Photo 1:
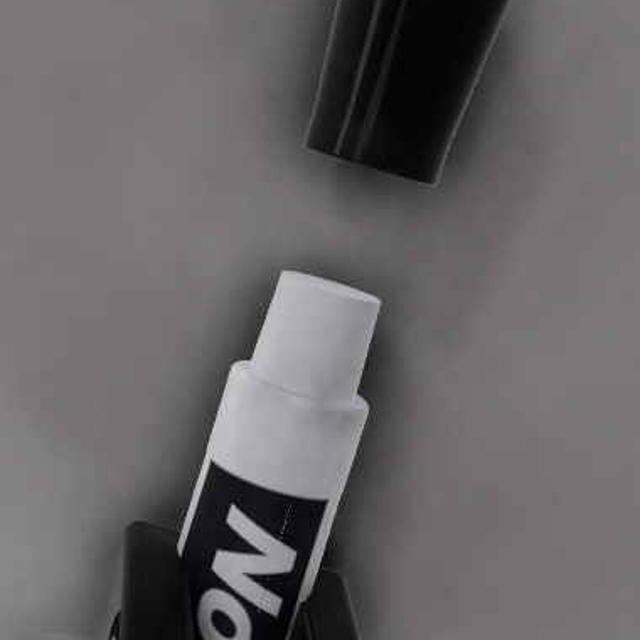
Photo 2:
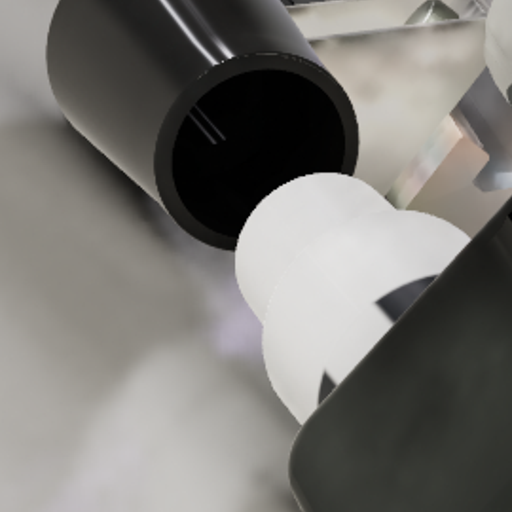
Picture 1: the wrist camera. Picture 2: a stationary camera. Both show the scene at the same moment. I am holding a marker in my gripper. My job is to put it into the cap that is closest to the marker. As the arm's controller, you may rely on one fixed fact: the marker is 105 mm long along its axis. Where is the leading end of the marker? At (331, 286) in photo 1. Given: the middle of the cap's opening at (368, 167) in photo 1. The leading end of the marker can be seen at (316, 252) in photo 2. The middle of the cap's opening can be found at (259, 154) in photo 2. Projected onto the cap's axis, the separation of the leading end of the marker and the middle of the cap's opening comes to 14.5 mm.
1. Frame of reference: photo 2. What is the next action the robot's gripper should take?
Move the marker 0.8 mm right and 1.4 mm toward the top of the picture. Then push it straight in.
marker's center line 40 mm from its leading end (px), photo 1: (234, 600)
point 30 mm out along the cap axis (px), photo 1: (291, 413)
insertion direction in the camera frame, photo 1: [0.28, -0.95, -0.13]
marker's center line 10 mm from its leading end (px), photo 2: (367, 310)
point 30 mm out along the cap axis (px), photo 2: (405, 323)
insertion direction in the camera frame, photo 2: [-0.44, -0.47, 0.76]
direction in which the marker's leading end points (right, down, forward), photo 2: [-0.45, -0.47, 0.76]
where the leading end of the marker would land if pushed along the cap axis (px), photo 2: (249, 174)
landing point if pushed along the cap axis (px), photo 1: (369, 167)
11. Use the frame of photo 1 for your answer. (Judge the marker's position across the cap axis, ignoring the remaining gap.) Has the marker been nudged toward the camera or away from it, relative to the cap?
Away from it
